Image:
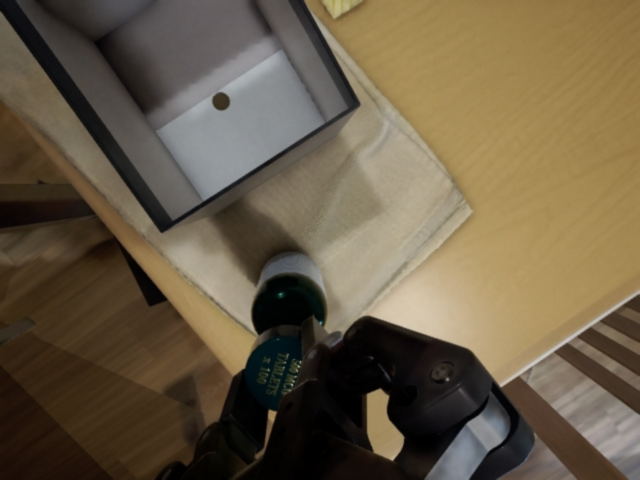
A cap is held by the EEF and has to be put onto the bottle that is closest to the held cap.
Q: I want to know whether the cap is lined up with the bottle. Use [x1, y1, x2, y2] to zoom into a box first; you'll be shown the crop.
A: [210, 280, 360, 430]
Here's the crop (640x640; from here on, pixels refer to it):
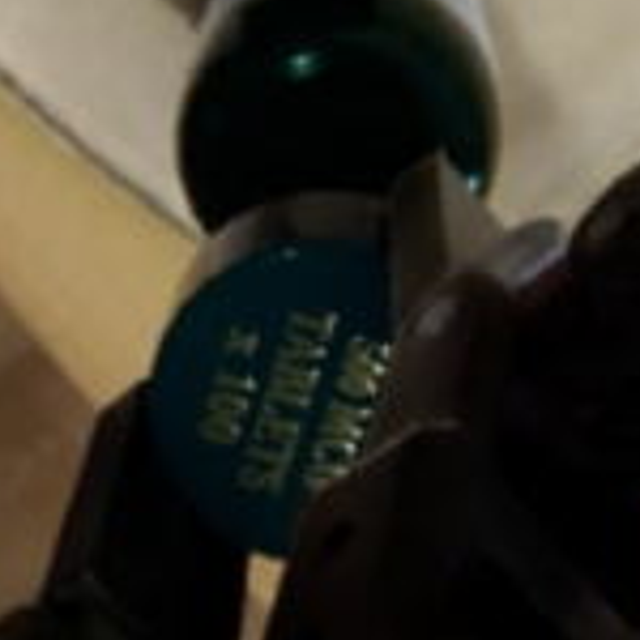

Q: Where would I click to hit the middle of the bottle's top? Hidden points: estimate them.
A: (338, 206)

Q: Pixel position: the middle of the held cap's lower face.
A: (330, 346)

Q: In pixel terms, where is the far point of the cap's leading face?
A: (324, 496)

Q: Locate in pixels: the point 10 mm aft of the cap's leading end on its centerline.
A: (326, 391)

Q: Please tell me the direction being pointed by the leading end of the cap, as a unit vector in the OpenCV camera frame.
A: [-0.05, -0.17, 0.98]

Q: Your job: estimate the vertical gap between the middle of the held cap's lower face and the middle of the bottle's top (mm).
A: 21.7 mm

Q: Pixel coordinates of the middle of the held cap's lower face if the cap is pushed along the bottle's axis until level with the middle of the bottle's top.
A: (333, 264)

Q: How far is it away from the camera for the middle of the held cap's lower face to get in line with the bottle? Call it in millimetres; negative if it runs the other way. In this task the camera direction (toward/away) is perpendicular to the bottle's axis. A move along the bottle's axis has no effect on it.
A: -8.3

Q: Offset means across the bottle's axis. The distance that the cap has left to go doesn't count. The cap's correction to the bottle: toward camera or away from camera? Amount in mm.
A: Toward camera, 8.3 mm.

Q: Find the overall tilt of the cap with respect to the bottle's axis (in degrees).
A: 1 deg
